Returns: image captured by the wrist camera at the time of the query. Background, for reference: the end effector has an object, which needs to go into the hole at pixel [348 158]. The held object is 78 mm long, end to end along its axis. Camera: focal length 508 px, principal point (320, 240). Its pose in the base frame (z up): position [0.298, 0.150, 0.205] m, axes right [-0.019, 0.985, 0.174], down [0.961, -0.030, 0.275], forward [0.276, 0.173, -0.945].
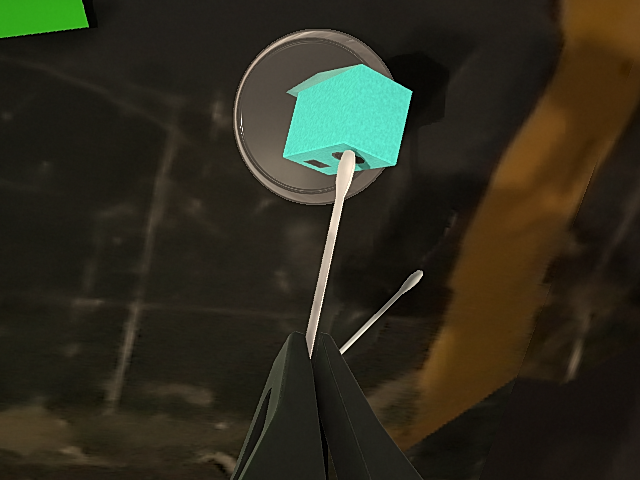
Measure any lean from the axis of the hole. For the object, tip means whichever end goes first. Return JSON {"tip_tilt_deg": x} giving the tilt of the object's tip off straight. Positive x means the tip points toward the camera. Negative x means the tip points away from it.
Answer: {"tip_tilt_deg": -16}
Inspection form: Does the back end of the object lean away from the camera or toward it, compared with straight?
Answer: The back end leans 16° toward the camera.
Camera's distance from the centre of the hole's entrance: 16.1 cm
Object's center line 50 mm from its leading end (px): (315, 313)
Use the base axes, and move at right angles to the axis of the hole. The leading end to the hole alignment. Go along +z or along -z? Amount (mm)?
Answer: -z, 8.6 mm
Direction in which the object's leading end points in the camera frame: [0.20, -0.91, 0.37]
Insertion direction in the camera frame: [0.23, -0.97, 0.11]
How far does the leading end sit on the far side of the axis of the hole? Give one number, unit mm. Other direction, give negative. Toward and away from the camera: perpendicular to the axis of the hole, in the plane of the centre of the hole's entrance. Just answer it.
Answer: -9.5
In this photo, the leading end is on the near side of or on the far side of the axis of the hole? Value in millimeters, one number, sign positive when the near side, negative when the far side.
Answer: 9.5
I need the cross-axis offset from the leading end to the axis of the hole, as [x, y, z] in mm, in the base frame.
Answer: [3.6, 1.5, -8.6]
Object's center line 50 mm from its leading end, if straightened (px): (310, 316)
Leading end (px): (350, 150)
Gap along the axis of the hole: 0.1 mm
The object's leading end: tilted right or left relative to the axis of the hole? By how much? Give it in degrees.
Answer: Left, 1°
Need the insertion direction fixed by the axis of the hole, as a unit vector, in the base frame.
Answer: [-0.91, 0.27, -0.33]
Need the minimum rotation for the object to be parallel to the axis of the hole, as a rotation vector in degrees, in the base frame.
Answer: [3, 15, 3]
